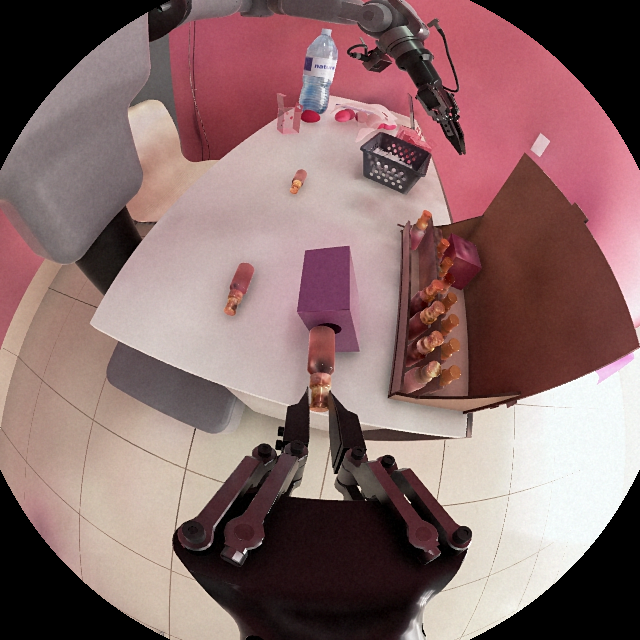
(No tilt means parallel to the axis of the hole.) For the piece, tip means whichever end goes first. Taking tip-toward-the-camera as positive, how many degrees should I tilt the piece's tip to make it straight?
8 degrees
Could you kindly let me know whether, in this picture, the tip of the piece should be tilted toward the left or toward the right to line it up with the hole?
The tip should be tilted toward the right.
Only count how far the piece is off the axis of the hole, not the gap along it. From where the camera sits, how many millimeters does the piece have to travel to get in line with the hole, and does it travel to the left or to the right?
4.7 mm, to the right
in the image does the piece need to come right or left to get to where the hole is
right
